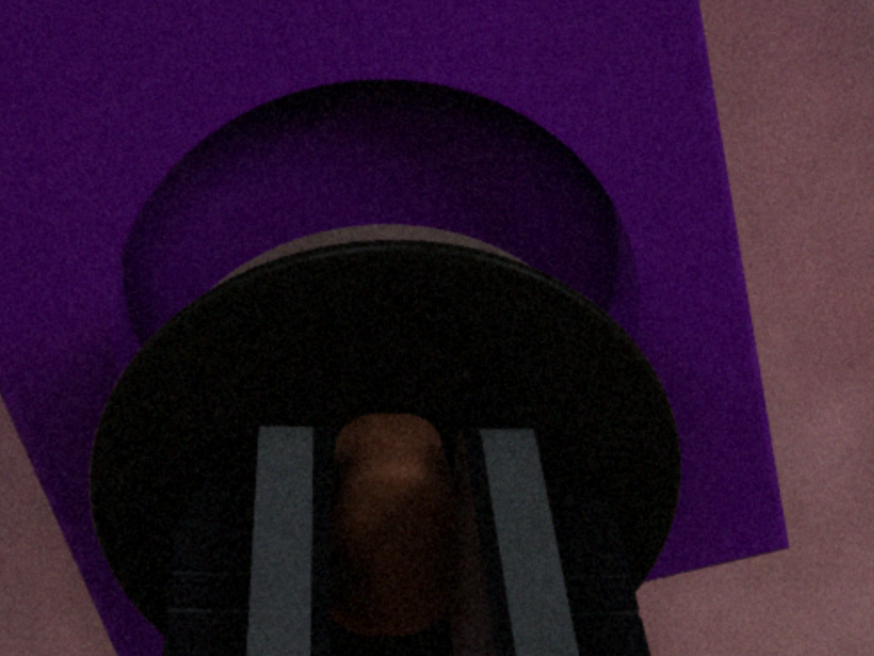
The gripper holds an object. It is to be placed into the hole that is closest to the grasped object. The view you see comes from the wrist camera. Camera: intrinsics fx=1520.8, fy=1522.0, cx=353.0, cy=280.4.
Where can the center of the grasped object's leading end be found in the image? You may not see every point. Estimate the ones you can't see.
x=380, y=420
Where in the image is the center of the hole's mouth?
x=376, y=329
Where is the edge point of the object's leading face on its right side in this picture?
x=609, y=400
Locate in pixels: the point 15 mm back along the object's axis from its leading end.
x=387, y=510
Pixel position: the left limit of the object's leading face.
x=153, y=441
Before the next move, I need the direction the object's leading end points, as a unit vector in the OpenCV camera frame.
[-0.03, -0.52, 0.85]
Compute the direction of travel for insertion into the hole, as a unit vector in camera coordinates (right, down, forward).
[-0.04, -0.47, 0.88]
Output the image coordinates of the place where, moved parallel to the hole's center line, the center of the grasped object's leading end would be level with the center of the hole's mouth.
x=374, y=362
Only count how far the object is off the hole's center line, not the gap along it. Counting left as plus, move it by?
-0.6 mm
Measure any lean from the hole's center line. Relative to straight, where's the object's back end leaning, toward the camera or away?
It's leaning away from the camera.
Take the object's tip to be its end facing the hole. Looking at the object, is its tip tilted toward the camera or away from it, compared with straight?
toward
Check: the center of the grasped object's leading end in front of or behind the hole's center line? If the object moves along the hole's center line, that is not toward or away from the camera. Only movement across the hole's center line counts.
behind
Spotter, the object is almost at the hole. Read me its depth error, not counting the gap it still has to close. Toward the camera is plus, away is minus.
-4.3 mm
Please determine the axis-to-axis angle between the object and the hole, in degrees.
4
